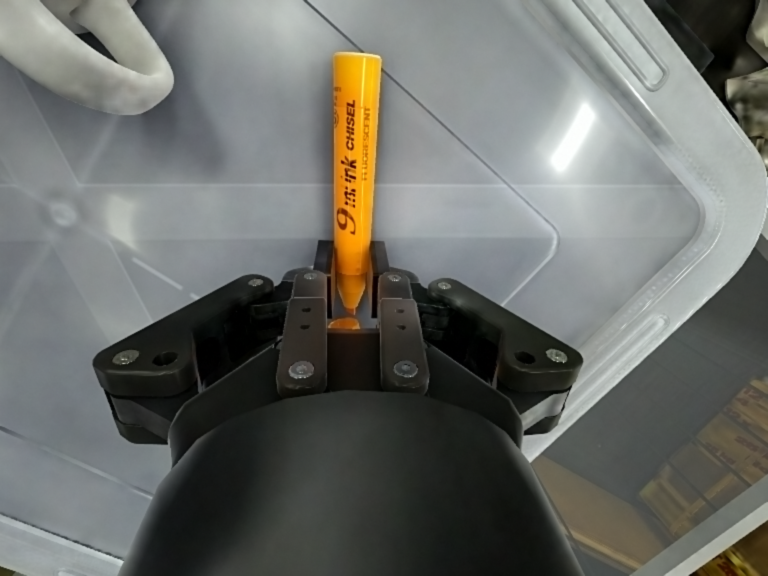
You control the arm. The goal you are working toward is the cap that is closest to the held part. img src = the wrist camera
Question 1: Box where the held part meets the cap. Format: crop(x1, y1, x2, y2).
crop(310, 260, 420, 370)
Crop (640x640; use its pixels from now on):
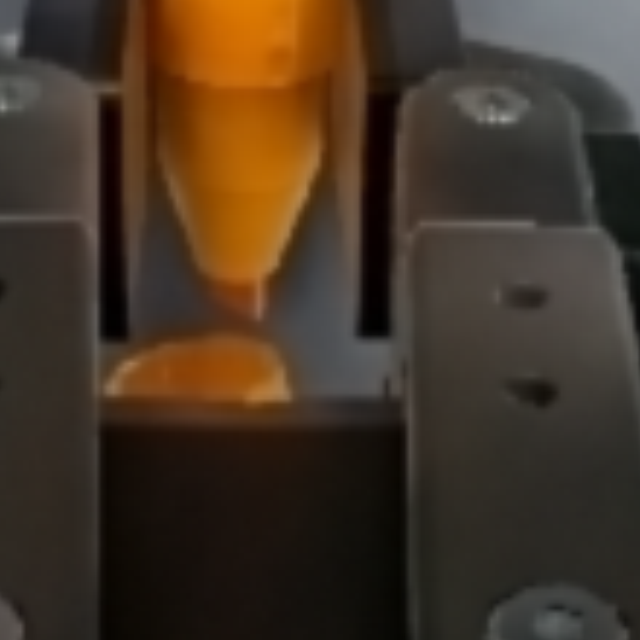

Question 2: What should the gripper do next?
Tilt the held part's back end 11° to the left and 6° further from the camera, pivoting on its leading end. Shift the held part 5 mm to the left. Then guide it straight in.

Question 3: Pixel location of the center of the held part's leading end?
(241,314)

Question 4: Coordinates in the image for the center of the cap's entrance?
(192,375)

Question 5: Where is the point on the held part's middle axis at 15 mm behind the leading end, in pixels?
(246,165)

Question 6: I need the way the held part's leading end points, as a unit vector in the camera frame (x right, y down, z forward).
[-0.06, 0.89, 0.44]

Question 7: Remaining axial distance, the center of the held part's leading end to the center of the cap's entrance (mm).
5 mm

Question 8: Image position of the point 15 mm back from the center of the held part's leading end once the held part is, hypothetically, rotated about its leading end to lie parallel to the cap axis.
(212,162)

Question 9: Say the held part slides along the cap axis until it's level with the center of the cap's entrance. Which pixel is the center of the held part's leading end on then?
(251,362)

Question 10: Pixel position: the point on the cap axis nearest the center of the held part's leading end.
(183,327)
